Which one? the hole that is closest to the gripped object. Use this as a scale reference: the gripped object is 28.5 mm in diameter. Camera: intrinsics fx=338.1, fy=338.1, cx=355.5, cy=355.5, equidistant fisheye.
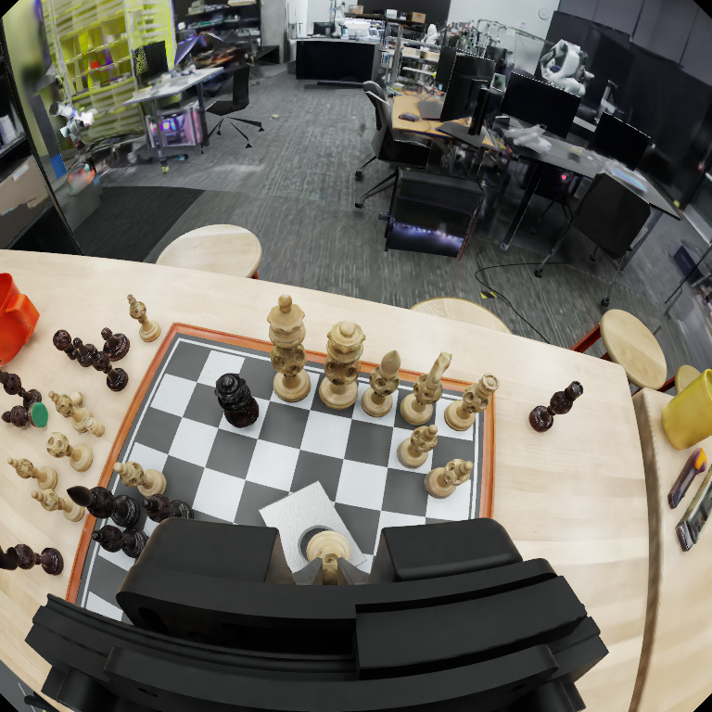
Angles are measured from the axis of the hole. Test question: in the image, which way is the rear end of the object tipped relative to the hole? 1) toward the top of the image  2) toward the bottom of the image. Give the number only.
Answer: 2

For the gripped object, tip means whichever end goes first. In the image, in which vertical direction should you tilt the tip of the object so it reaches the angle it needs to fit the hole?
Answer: Down

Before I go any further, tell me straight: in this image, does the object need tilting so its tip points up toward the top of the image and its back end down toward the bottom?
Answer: No

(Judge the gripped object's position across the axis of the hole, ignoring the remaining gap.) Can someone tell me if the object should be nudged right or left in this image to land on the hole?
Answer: It should be nudged left.

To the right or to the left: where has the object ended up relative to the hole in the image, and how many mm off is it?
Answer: To the right, 6.0 mm

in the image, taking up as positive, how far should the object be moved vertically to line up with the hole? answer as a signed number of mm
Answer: +3.7 mm
